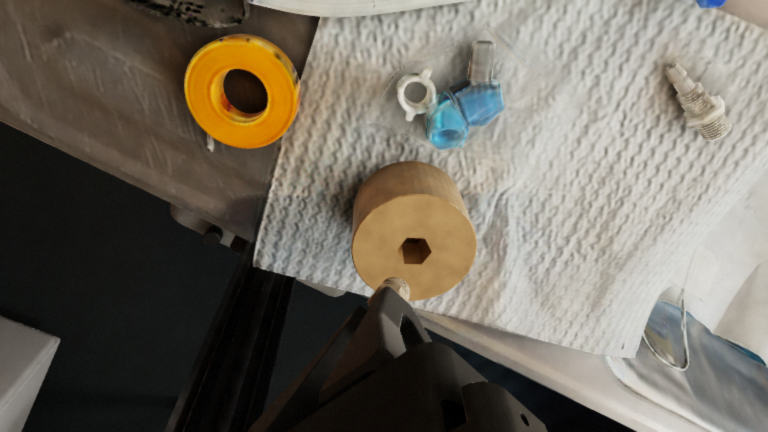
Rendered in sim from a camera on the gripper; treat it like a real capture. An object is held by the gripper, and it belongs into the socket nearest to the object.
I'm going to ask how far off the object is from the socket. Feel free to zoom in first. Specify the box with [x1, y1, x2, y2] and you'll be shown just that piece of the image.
[300, 190, 450, 340]
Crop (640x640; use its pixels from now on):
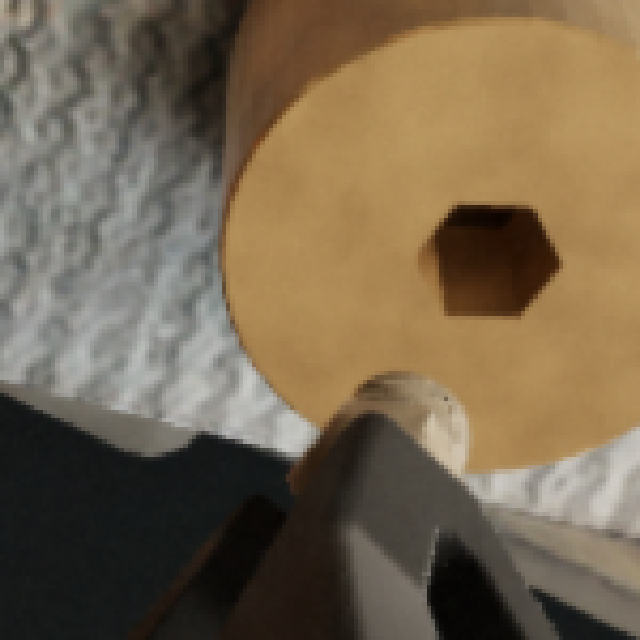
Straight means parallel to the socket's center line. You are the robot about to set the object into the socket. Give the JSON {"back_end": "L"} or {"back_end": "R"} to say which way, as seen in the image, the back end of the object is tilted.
{"back_end": "L"}
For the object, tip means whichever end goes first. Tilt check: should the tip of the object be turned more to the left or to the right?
left
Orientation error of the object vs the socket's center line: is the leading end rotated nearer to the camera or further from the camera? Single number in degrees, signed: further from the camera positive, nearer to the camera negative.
+18
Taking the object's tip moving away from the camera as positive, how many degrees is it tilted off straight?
18°
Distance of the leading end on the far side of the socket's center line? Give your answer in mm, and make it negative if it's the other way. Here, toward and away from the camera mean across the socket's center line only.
-2.6
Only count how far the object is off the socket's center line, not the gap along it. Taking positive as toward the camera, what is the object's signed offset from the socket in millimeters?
+2.6 mm
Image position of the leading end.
[406, 432]
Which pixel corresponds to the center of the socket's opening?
[487, 261]
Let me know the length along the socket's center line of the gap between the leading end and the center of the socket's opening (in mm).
33.9
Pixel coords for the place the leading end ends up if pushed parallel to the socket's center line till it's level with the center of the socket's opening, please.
[391, 254]
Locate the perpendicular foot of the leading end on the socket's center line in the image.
[516, 440]
